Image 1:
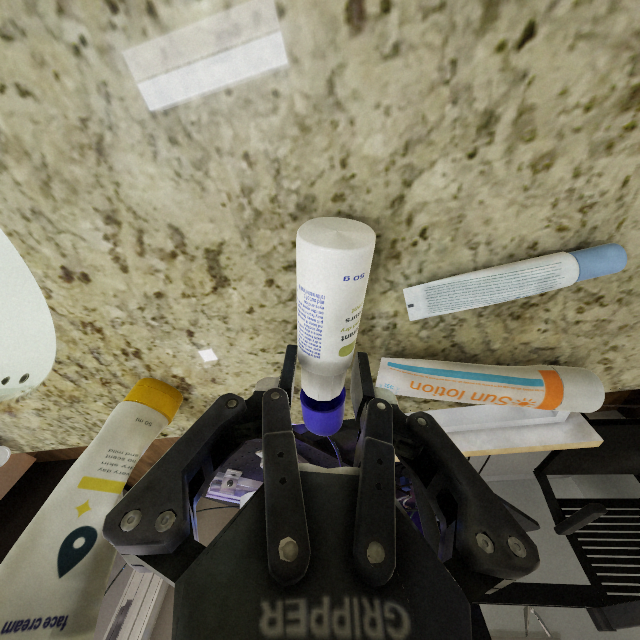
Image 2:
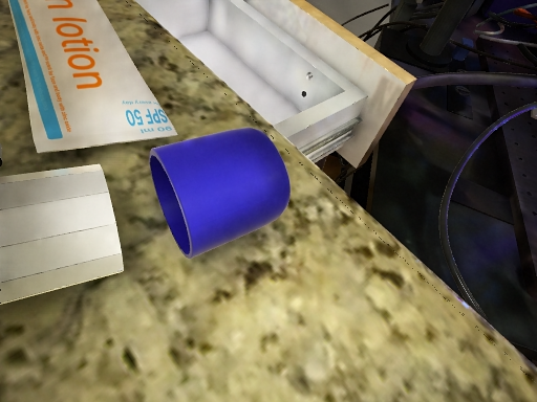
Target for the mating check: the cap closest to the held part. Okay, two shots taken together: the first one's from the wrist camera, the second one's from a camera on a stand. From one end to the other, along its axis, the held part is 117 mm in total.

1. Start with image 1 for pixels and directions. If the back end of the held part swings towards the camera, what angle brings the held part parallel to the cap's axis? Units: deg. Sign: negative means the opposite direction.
-6.2

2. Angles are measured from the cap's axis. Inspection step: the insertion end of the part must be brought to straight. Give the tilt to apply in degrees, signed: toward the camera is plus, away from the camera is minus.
6.2°
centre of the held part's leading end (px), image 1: (322, 381)
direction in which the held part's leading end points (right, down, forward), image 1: [-0.05, 0.74, 0.67]
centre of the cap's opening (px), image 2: (169, 205)
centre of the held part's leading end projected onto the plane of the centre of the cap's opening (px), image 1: (322, 396)
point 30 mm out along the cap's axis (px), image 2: (68, 239)
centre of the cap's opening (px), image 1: (322, 393)

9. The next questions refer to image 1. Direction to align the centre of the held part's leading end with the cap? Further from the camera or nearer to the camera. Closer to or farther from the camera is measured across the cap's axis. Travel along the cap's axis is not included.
further

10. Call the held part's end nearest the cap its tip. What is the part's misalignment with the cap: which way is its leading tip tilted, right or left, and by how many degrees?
Left, 4.2 degrees
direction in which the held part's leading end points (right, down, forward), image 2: [0.87, -0.20, 0.46]
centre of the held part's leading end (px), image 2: (111, 218)

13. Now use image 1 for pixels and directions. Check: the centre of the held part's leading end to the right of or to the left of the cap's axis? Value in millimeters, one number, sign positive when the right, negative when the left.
-0.3
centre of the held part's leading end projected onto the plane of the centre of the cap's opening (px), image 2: (169, 200)
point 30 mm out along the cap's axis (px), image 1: (322, 367)
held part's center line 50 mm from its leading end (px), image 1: (326, 335)

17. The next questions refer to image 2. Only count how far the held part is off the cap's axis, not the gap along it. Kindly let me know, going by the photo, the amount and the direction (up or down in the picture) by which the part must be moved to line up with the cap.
Down, 1.8 mm

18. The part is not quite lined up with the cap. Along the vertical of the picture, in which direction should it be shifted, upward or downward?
Downward

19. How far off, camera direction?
2.9 mm too close to the camera.

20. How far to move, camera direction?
2.9 mm away from the camera.
